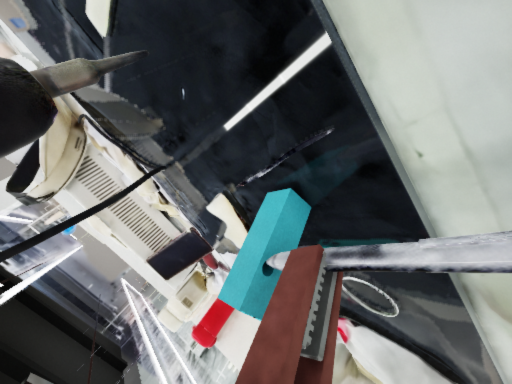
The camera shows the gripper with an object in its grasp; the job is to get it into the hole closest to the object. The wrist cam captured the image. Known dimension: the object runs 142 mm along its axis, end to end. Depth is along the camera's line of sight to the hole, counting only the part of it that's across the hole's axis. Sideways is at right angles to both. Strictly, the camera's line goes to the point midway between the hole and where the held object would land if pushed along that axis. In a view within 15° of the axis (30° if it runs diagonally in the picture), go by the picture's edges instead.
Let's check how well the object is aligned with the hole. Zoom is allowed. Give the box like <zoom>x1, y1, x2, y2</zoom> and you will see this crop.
<zoom>220, 200, 320, 300</zoom>
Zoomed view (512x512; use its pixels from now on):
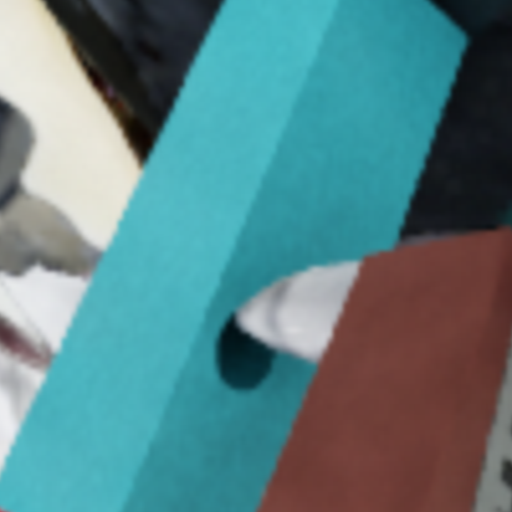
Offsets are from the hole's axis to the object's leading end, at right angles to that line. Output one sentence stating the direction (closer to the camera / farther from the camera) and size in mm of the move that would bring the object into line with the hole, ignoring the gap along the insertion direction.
Move it 4.4 mm farther from the camera.
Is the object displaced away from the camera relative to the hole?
No
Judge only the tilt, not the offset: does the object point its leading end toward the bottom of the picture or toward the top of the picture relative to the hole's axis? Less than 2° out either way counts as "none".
down
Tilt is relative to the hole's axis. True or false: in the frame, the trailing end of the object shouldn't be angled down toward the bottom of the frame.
False
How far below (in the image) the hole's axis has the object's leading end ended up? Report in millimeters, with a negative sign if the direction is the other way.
-3.4
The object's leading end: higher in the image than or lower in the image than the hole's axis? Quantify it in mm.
3.4 mm higher
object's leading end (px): [240, 317]
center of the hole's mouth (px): [247, 347]
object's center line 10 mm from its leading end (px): [290, 315]
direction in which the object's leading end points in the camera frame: [-0.58, 0.28, 0.77]
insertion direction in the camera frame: [-0.58, 0.13, 0.80]
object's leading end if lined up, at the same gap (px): [260, 350]
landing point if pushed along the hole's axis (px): [228, 314]
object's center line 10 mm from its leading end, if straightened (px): [291, 328]
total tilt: 9°
